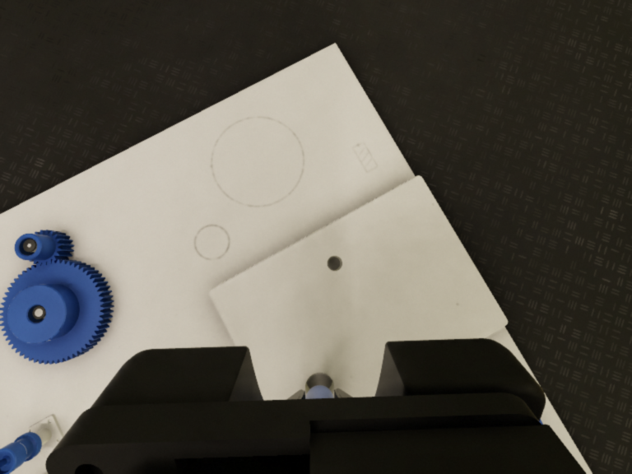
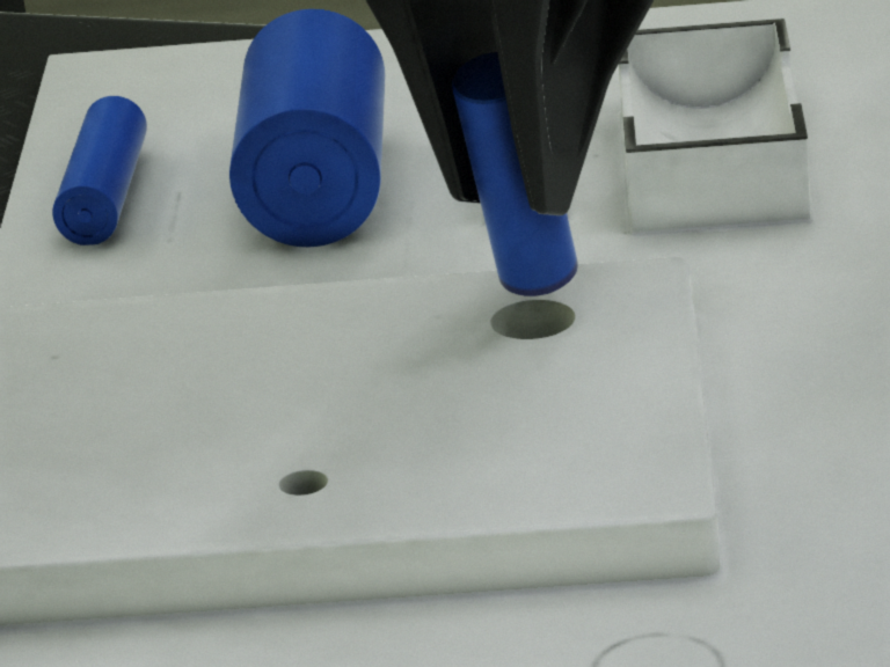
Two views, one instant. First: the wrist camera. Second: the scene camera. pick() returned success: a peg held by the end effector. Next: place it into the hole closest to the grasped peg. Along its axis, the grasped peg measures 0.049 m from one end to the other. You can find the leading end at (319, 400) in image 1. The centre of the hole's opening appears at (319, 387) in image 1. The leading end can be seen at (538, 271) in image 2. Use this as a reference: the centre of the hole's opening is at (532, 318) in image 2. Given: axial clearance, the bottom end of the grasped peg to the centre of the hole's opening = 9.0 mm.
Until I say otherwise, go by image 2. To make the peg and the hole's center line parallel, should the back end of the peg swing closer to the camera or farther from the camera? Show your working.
If it were straight, the peg would be seen about 63° from end-on
It's seen about 51° from end-on
Its back end leans 63 - 51 = 12° closer to the camera, so its leading end points farther from the camera
=> farther
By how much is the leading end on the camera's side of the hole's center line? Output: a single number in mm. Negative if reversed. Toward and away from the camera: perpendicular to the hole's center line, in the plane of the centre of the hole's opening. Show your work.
Image 2: leading end at (538, 271), hole at (532, 318)
Image 1: leading end at (319, 400), hole at (319, 387)
Let g be the gap along the axis, d the offset away from image 2's camera, and s the offset to the right in image 2
s ≈ 2.0 mm
In image 2 it looks 9.3 mm out along the axis: 0.89 g + 0.46 d = 9.3
In image 1 it looks 6.6 mm out along the axis: 0.36 g + 0.83 d + 0.42 s = 6.6
Solving: g = 8.8 mm, d = 3.1 mm
=> -3.1
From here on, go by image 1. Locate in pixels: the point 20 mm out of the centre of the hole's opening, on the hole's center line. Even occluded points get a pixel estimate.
(320, 403)
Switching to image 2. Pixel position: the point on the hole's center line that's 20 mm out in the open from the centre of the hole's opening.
(525, 229)
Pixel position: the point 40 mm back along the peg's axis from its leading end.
(502, 114)
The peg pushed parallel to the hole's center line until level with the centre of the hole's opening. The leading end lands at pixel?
(542, 311)
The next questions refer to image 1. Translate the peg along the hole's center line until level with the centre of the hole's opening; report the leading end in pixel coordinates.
(319, 393)
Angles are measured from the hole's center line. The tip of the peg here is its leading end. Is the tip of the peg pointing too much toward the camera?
No
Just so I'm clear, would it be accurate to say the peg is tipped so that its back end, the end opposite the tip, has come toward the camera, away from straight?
Yes
